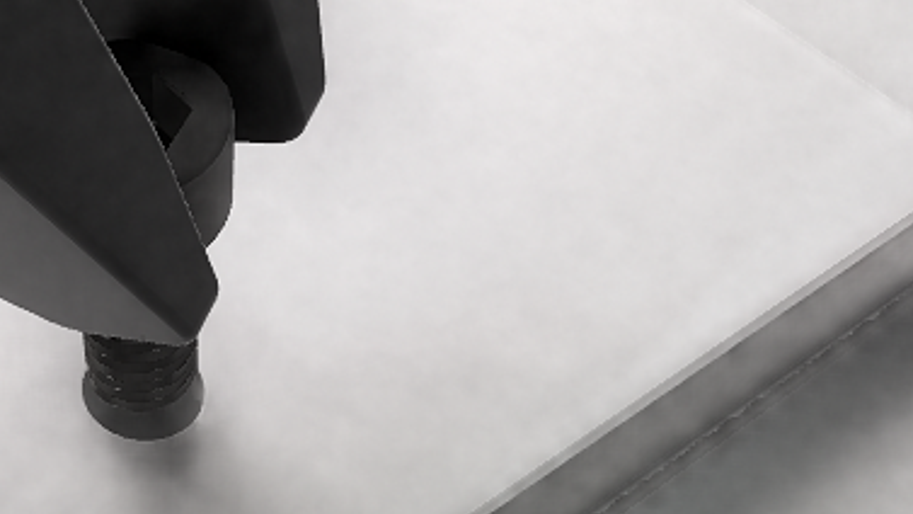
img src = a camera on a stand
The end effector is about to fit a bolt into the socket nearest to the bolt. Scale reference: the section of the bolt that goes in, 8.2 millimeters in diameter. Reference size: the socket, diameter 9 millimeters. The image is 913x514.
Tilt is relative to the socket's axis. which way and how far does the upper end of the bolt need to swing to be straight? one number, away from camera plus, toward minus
+6°
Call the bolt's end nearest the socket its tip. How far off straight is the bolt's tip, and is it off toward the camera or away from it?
6°, away from the camera
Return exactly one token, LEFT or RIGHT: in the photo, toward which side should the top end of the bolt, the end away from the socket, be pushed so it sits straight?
RIGHT
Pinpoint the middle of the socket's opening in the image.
(143, 388)
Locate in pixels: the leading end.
(142, 365)
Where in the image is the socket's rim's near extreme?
(139, 438)
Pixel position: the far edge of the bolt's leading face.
(145, 318)
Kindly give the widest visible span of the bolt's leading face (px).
111
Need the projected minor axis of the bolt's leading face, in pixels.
95
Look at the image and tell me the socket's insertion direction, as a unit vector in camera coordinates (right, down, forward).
[-0.03, 0.66, 0.75]
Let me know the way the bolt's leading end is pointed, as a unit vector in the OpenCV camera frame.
[0.05, 0.58, 0.81]
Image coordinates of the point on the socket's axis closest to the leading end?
(145, 365)
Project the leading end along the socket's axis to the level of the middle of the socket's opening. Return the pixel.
(140, 388)
